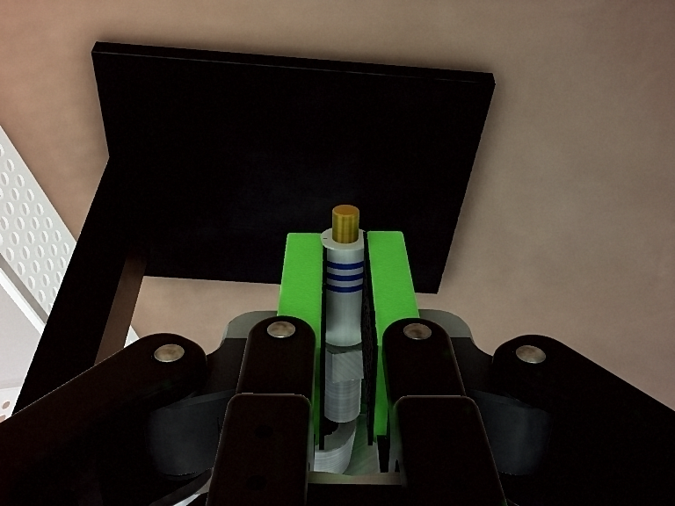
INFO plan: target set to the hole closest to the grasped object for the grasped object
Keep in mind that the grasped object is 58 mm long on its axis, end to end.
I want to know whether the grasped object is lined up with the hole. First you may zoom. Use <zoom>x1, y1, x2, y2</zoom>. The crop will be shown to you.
<zoom>250, 290, 420, 460</zoom>
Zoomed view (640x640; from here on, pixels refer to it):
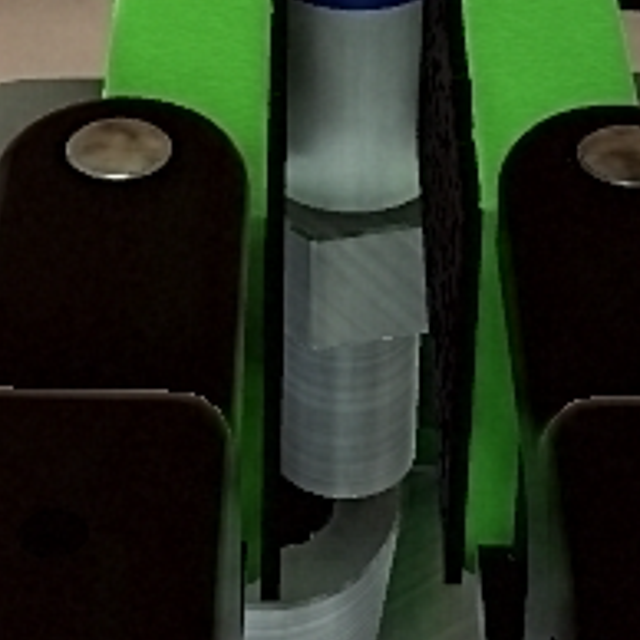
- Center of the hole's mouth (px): (263, 481)
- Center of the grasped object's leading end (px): (343, 453)
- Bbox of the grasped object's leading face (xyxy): [271, 405, 414, 502]
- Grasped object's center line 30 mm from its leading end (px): (351, 93)
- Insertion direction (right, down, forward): [-0.09, 0.72, 0.69]
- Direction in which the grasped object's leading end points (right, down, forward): [-0.02, 0.88, 0.48]
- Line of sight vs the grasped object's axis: 49°
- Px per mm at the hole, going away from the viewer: 12.1
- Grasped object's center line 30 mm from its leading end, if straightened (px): (386, 177)
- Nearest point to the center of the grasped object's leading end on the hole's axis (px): (267, 446)
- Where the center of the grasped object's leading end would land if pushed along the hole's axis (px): (337, 488)

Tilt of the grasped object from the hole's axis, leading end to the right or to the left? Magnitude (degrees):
Right, 5°

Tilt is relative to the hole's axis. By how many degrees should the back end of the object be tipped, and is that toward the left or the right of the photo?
5°, toward the right.

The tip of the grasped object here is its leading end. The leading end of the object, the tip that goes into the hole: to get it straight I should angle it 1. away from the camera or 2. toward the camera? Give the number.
1

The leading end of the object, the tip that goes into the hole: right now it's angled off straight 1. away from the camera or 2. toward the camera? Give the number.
2
